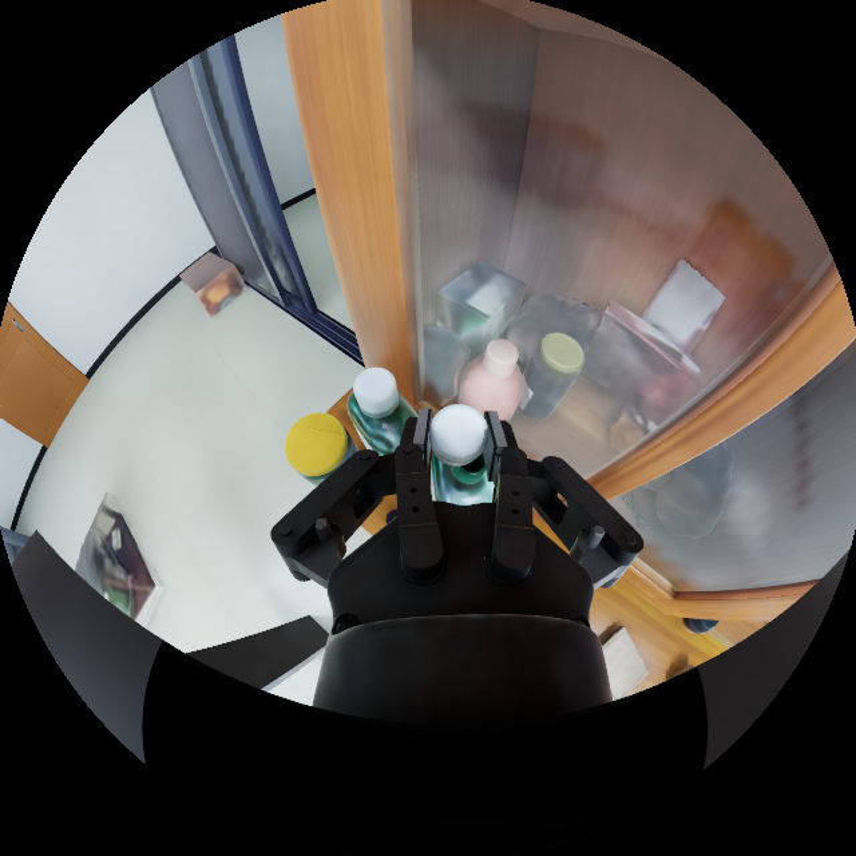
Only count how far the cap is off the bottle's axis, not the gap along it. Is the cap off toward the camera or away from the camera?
away from the camera

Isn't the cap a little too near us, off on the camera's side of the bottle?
No

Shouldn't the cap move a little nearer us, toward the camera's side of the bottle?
Yes

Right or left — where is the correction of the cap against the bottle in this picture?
Right

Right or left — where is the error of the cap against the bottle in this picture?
Left

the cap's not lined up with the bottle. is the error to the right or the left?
to the left

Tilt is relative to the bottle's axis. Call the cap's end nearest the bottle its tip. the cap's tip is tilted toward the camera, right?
no

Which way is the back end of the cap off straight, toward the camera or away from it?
Toward the camera, by 13°.
